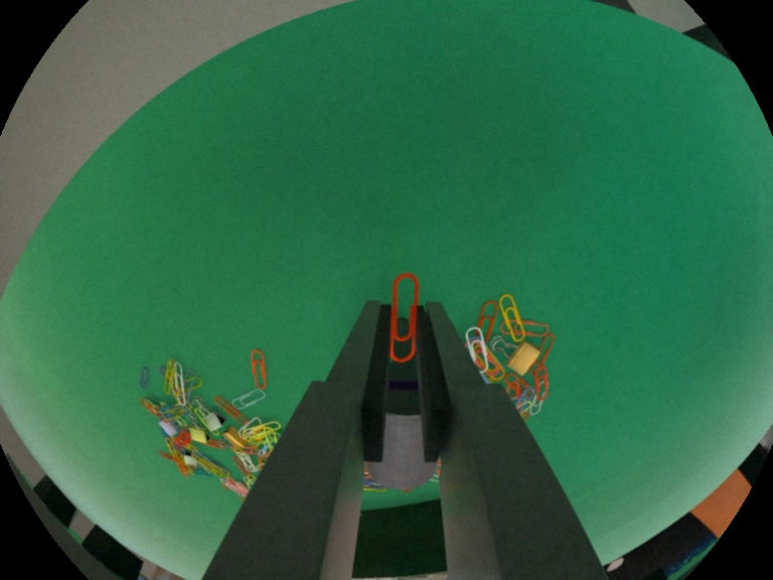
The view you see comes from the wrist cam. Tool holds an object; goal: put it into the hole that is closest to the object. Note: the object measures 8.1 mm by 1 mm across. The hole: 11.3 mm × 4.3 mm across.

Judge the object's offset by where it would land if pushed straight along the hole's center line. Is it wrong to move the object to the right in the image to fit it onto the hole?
No

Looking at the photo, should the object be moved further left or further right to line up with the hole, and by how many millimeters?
Further right, 1.6 mm

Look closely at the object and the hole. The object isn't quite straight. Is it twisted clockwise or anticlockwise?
anticlockwise

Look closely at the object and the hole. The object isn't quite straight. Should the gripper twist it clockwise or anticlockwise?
clockwise

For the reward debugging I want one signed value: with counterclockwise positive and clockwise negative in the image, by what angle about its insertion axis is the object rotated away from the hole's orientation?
13°

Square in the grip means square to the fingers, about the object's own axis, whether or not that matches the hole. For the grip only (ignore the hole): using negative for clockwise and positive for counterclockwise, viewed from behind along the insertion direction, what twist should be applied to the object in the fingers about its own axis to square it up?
-15°

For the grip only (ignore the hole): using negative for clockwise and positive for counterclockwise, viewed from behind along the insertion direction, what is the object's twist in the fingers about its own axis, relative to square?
15°
